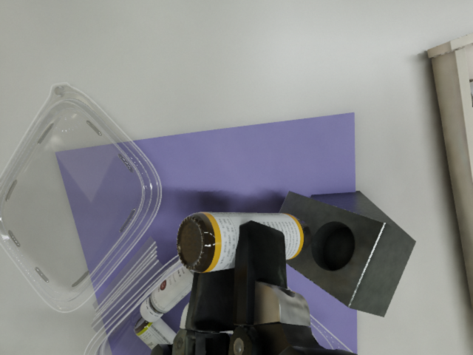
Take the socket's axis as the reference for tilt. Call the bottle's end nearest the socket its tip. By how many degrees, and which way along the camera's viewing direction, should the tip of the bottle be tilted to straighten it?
10° toward the camera
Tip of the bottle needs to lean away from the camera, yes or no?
No
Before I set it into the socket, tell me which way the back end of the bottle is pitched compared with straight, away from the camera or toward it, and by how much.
Toward the camera by 10°
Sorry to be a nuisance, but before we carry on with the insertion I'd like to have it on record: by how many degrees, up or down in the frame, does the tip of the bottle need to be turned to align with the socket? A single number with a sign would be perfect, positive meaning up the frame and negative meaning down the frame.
-16°
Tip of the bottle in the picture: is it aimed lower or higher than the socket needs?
higher
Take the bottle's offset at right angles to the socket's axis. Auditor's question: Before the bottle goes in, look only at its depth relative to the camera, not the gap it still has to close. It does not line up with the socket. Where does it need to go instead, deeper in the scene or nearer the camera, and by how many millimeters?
Nearer the camera, 14.9 mm
